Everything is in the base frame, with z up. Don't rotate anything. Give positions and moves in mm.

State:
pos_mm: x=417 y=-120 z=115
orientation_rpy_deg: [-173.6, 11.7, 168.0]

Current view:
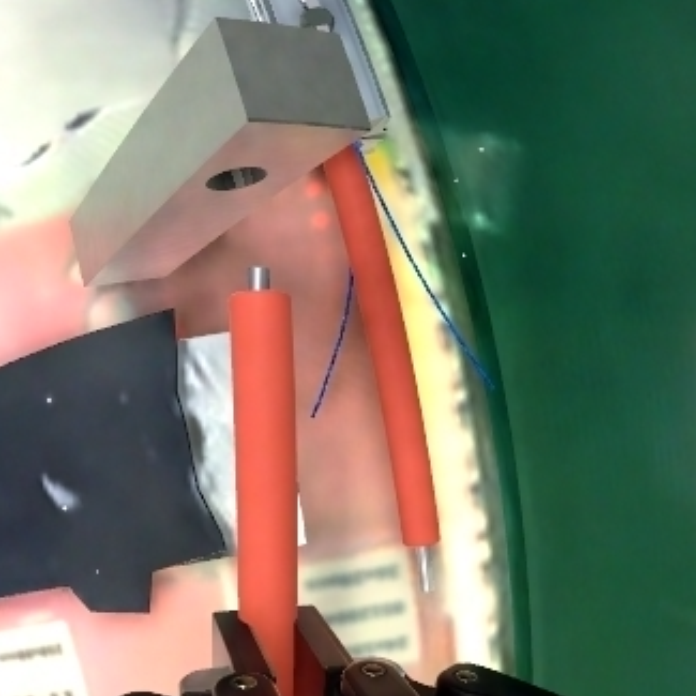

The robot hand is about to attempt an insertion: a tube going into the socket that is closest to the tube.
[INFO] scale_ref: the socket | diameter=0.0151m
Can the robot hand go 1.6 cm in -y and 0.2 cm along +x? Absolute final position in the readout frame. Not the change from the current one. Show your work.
Now at x=417 y=-120 z=115
Move by x=2 y=-16 z=0
x: 417 + 2 = 419
y: -120 - 16 = -136
z: 115 + 0 = 115
So: x=419 y=-136 z=115
